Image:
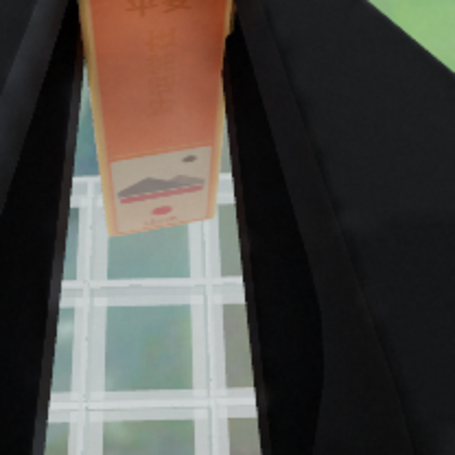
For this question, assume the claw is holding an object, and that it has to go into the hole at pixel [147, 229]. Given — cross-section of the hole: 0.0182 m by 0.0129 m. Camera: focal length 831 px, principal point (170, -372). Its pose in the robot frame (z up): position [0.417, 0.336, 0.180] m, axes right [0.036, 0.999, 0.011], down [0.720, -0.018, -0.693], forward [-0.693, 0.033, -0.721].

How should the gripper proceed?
Tilt the object's rear end 8.7° down in the image, pivoting on its leading end. Roll it 6.5° clockwise, as seen from its rear end. Move the object 1.5 mm left and 4.8 mm down in the image. Then slide it straight in.

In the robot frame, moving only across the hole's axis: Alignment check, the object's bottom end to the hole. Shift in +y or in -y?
-y

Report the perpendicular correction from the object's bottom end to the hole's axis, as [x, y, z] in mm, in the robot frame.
[4.7, -1.7, 0.0]

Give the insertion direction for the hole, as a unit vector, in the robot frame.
[0.00, 0.00, -1.00]

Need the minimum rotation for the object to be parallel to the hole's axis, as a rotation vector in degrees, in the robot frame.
[0, 9, 0]

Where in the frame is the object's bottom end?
(157, 189)

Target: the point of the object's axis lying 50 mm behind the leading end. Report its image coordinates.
(154, 38)

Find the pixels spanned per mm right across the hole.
6.1

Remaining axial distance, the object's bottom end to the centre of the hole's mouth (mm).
Hard to tell from nearly end-on: probably 0 to 10 mm. A look from the side would settle it.

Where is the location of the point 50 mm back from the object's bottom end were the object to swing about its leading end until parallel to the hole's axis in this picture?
(157, 103)

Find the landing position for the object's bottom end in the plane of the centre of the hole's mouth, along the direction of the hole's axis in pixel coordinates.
(157, 194)
